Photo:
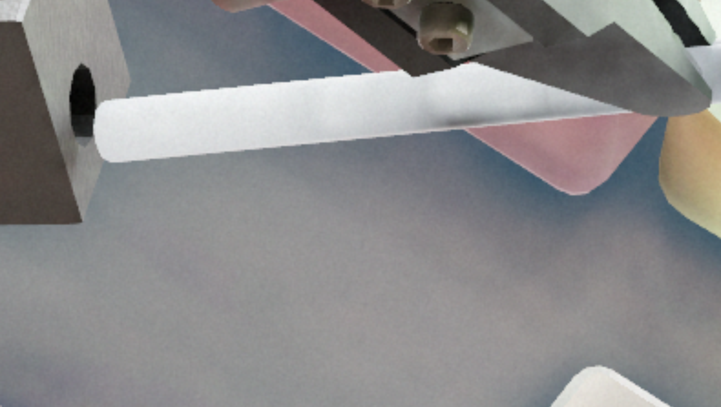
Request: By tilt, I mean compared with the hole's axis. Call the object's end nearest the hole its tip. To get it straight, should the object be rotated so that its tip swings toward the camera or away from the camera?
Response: Toward the camera

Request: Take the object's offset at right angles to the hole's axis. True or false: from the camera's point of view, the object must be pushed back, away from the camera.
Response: True

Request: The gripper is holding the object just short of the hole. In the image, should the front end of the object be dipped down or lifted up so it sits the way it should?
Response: up

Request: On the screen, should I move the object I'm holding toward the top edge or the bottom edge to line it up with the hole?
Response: top

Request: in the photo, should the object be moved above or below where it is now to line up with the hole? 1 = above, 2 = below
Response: 1
